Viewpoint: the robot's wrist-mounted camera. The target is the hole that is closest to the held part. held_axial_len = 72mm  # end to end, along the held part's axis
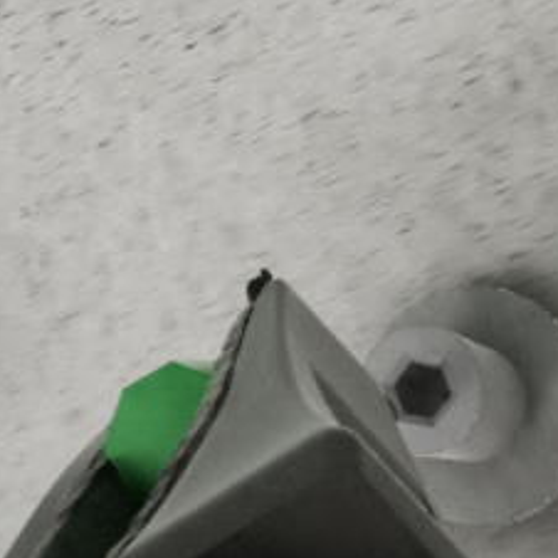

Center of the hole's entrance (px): (419, 388)
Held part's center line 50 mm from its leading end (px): (259, 432)
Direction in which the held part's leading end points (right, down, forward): [0.37, 0.17, 0.91]
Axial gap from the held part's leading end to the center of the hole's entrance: 1.44 cm
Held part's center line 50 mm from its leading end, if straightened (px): (259, 390)
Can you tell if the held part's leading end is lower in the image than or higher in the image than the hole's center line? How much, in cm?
Lower, 0.53 cm
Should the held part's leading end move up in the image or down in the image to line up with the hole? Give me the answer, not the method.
Up
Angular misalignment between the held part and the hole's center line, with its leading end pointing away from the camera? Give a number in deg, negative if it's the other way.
1
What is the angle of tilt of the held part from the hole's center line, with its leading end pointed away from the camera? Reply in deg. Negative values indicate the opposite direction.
1
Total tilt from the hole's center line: 6 degrees
